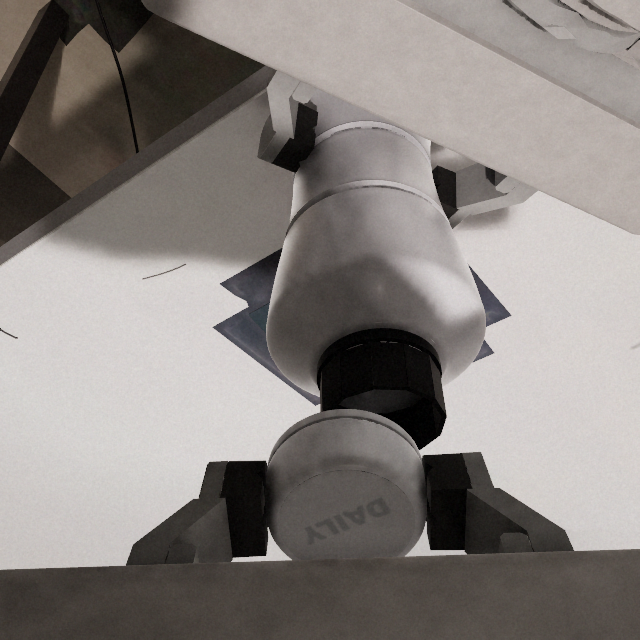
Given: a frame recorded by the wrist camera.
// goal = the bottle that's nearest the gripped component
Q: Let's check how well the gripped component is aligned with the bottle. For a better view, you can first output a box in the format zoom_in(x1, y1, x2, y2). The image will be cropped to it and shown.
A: zoom_in(150, 320, 470, 640)
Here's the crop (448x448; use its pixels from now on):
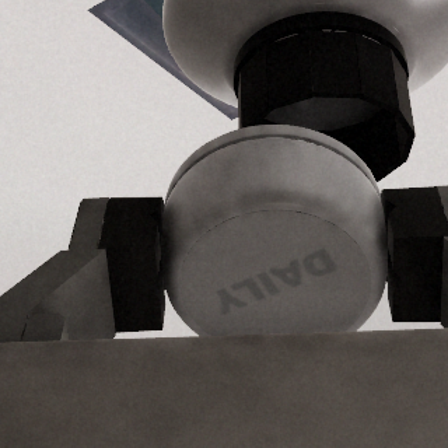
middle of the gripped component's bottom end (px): (272, 212)
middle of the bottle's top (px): (326, 145)
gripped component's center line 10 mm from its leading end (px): (274, 249)
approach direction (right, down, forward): [-0.01, -0.74, 0.68]
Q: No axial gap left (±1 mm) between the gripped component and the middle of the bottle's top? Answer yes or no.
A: no
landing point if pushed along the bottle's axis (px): (270, 147)
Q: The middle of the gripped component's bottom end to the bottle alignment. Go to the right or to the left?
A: right
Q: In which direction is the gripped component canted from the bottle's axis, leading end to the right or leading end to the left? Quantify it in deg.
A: 0°
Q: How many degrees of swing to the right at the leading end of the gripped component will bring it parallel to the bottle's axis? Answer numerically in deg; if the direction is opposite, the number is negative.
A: 0
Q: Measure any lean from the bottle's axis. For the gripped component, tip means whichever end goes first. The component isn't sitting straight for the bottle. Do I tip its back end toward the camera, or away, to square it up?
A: Away
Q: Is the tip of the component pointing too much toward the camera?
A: No
